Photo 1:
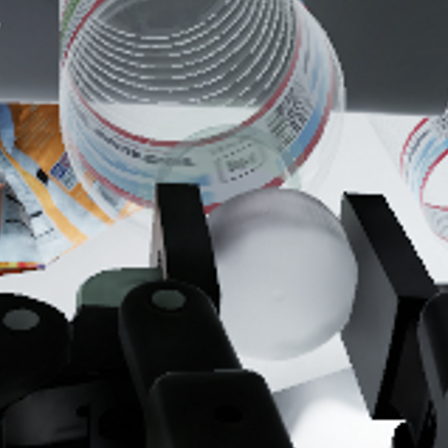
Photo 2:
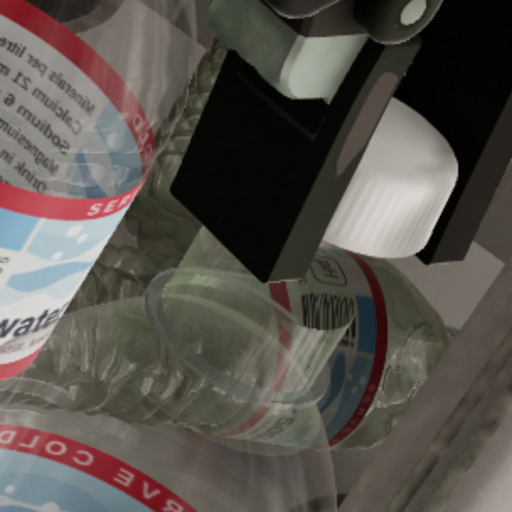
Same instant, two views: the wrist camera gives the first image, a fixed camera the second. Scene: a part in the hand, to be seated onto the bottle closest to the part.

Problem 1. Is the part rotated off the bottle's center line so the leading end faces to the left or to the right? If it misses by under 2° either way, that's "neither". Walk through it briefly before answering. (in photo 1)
Leading end at x=268, y=260
10 mm back along its center line: x=277, y=292
If it were straight, that would be at x=279, y=296
The difference has a component of 0.3 px to the left
At about 6.32 px/mm, that's 0.3 / 6.32 = 0.0 mm
Its back end leans asin(0.0 / 10) = 0° that way
Answer: neither
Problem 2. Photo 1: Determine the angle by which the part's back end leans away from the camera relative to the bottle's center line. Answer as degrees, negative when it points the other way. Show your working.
If it were straight, the part would be seen about 36° from end-on
It's seen about 31° from end-on
Its back end leans 36 - 31 = 5° nearer to the camera, so its leading end points further from the camera
Answer: -5
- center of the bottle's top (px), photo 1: x=227, y=195
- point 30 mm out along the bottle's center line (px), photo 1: x=252, y=289
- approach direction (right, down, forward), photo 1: [-0.03, -0.53, 0.84]
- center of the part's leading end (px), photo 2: x=336, y=196
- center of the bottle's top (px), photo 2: x=240, y=332
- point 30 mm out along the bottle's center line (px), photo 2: x=346, y=163
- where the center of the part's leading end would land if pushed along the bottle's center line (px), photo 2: x=254, y=326
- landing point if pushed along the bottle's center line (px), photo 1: x=247, y=191
